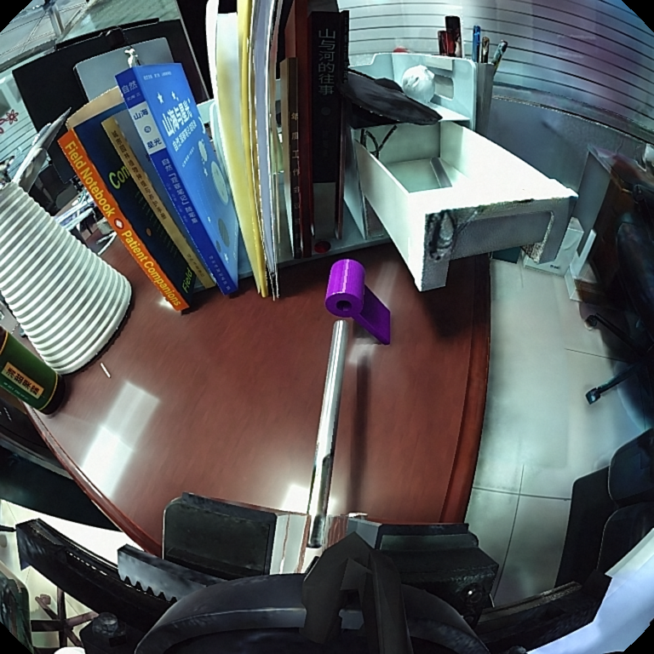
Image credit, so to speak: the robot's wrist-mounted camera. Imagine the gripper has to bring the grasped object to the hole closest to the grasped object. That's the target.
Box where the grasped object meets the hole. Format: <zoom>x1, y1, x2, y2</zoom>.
<zoom>290, 280, 390, 380</zoom>
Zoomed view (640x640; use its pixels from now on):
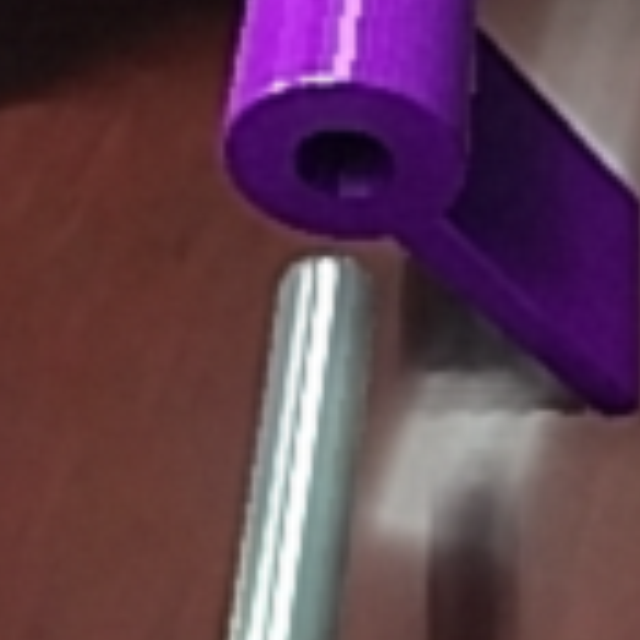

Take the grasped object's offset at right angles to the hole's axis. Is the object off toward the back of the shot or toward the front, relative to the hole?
Toward the back

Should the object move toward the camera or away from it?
toward

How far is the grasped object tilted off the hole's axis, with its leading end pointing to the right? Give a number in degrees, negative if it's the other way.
-0.3

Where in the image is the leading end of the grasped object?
[330, 273]

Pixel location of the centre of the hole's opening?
[344, 164]

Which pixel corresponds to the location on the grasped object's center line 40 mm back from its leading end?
[288, 608]

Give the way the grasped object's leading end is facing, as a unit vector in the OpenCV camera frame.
[0.12, -0.78, 0.62]

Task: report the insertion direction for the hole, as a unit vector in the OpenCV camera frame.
[0.13, -0.80, 0.59]

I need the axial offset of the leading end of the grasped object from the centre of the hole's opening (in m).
0.0117 m

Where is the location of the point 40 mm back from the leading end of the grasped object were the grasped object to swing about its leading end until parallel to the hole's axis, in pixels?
[285, 614]

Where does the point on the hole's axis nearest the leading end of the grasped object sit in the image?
[333, 250]

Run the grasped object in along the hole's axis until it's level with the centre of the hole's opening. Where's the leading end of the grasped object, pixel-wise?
[341, 188]
